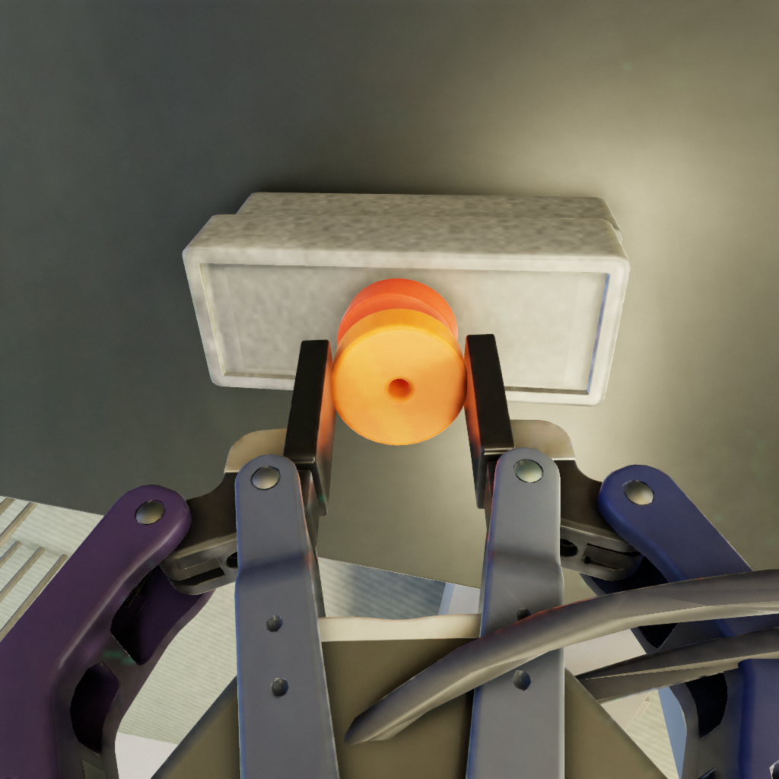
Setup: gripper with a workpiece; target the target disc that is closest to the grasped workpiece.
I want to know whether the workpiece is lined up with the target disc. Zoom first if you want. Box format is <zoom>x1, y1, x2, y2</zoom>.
<zoom>230, 250, 500, 520</zoom>
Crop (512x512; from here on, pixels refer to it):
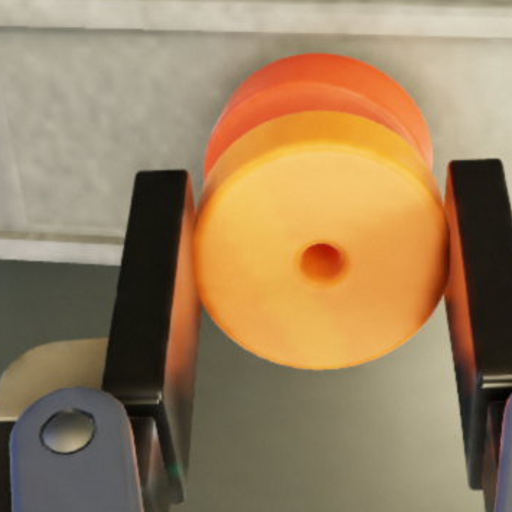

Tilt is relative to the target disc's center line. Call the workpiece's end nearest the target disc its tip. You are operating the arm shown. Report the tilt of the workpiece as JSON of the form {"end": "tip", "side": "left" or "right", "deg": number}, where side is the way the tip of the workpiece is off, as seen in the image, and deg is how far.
{"end": "tip", "side": "left", "deg": 7.1}

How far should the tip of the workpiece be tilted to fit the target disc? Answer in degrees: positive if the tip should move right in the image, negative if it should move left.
+7.1°

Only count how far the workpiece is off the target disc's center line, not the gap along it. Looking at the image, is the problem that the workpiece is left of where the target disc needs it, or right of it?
It's right of it.

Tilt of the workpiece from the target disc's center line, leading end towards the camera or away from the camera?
Away

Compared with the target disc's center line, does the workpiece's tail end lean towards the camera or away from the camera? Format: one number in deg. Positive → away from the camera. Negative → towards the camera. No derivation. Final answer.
-5.6

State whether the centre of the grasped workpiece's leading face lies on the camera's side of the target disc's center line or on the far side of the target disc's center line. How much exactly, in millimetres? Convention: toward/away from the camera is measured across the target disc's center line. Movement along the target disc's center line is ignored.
2.2 mm to the camera's side

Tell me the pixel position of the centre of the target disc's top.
[313, 188]

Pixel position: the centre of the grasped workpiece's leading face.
[319, 223]

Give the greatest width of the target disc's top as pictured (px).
227

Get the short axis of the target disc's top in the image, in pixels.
197

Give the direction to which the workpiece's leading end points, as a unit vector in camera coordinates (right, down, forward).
[0.00, -0.49, 0.87]

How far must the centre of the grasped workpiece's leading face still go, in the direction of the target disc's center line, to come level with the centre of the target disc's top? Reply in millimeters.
12.5 mm

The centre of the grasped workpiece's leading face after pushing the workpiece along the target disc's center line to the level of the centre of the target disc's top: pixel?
[330, 180]
